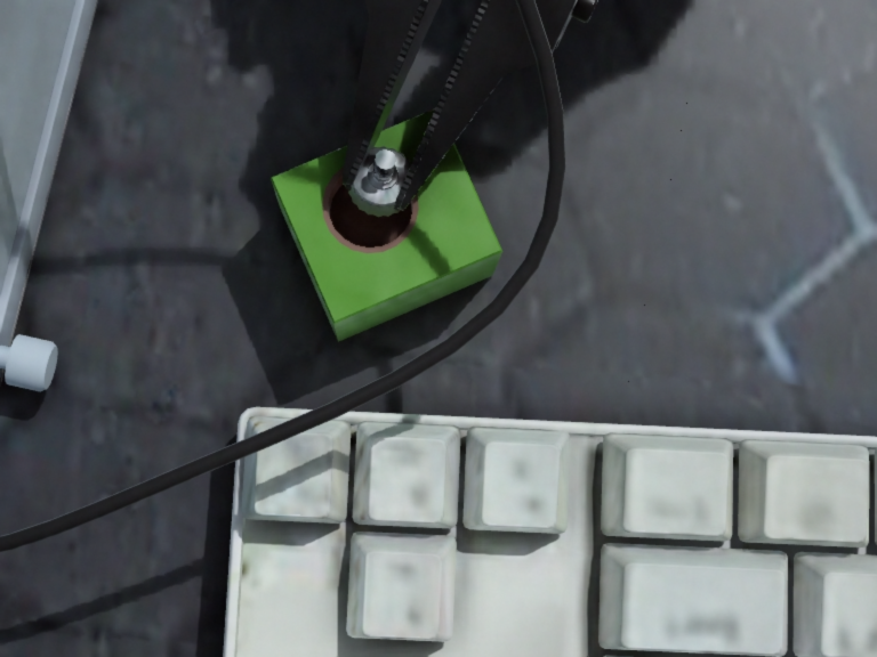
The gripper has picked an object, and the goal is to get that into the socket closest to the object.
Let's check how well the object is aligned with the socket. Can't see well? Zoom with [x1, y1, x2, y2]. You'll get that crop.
[250, 70, 450, 270]
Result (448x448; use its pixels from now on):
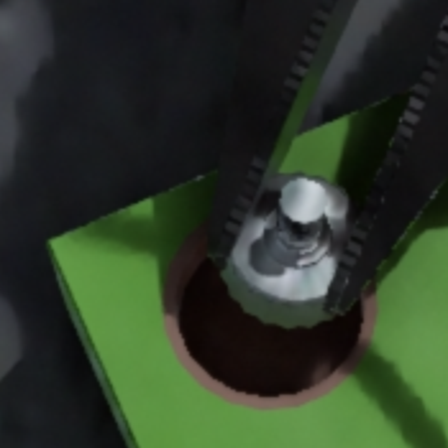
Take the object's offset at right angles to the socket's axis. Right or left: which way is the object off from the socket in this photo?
It's off to the right.
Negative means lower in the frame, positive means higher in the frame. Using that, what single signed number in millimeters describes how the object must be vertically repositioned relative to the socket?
-2.5 mm
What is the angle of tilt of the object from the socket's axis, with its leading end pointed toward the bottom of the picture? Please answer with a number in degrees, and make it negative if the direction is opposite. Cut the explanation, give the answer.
+10
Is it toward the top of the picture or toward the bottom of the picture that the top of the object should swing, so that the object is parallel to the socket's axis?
Down
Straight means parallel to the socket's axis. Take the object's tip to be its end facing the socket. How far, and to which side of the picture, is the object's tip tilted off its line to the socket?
4° to the left
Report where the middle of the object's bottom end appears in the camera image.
[291, 263]
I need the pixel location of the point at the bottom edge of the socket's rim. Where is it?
[269, 397]
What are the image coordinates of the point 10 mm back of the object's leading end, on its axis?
[300, 214]
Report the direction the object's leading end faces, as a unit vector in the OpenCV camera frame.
[-0.10, 0.28, 0.95]
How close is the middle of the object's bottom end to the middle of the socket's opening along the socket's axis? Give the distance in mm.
Can't tell exactly when looking along the axis: probably 0 to 29 mm. A side view would settle it.
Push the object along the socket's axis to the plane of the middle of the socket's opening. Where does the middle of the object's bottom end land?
[291, 271]
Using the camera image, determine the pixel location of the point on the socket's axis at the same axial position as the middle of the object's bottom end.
[269, 296]
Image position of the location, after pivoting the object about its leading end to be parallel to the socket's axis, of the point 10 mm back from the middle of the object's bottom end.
[291, 237]
